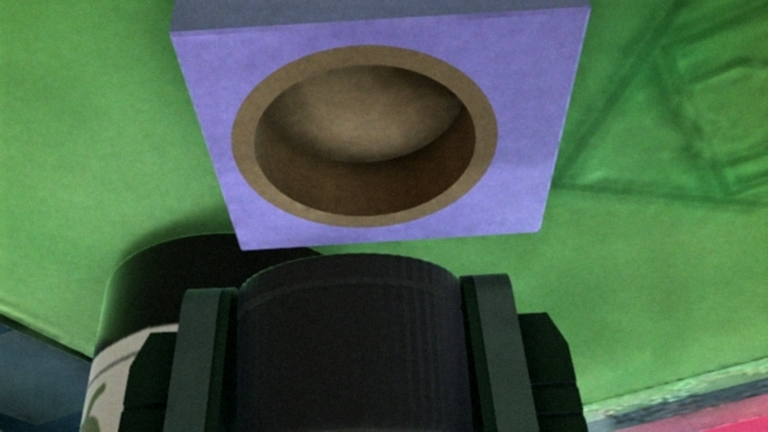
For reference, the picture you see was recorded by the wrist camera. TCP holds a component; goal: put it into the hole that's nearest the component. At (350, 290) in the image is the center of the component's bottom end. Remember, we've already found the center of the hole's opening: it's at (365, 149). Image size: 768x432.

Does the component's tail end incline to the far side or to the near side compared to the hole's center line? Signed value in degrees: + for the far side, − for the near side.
+12
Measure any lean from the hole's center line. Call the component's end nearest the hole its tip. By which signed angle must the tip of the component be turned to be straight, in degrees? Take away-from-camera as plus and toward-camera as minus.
+12°
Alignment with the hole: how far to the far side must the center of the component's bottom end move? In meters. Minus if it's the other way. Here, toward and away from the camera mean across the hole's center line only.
+0.0002
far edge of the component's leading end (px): (353, 323)
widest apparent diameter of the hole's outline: 222 px
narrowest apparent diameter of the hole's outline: 151 px
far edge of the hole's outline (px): (367, 216)
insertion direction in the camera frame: [-0.05, -0.80, 0.60]
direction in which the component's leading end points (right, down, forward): [-0.05, -0.90, 0.42]
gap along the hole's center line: 0.0283 m
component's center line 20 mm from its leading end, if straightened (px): (354, 420)
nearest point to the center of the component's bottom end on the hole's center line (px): (373, 290)
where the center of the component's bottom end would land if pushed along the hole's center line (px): (346, 149)
